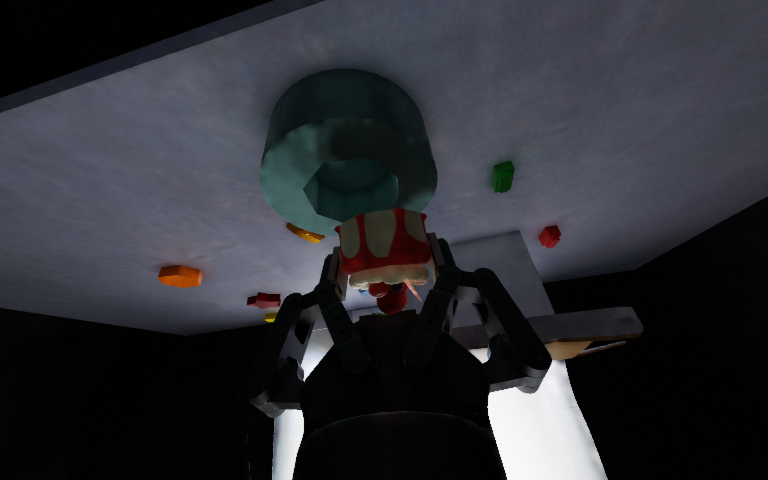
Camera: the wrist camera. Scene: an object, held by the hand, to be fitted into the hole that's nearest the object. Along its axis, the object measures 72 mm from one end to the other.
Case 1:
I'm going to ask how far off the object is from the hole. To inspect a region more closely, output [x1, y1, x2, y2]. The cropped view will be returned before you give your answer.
[310, 100, 560, 350]
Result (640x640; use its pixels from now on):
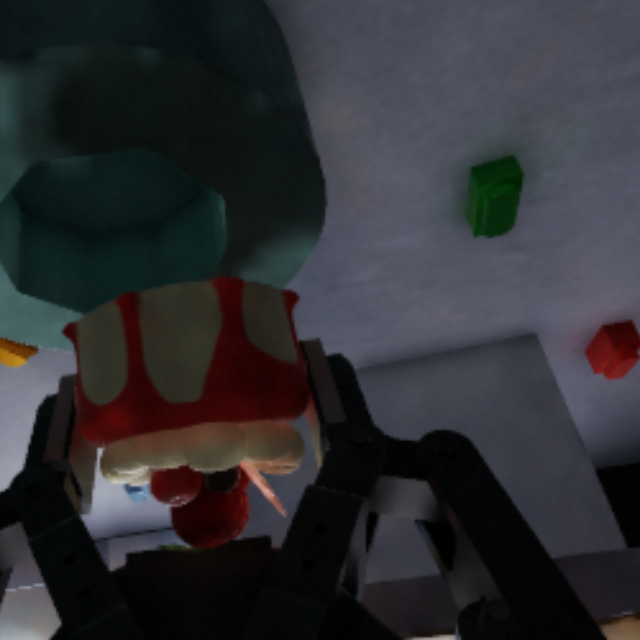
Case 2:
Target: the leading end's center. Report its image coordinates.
[180, 320]
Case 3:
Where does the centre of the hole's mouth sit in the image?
[109, 244]
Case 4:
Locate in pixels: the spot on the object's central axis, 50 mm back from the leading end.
[205, 491]
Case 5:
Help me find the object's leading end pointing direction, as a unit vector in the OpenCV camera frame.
[-0.14, -0.97, 0.22]
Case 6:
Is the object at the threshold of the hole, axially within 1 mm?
no
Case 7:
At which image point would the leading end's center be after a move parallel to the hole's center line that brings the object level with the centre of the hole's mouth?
[174, 267]
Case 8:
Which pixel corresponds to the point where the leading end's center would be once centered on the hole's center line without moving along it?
[112, 299]
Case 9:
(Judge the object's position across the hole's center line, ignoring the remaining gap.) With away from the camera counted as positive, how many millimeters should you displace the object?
-12.8 mm
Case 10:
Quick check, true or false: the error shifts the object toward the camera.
False
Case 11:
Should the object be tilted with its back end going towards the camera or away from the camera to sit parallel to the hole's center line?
towards
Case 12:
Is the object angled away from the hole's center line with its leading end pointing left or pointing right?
left
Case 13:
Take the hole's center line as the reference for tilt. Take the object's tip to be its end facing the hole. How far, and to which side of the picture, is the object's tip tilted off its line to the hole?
3° to the left
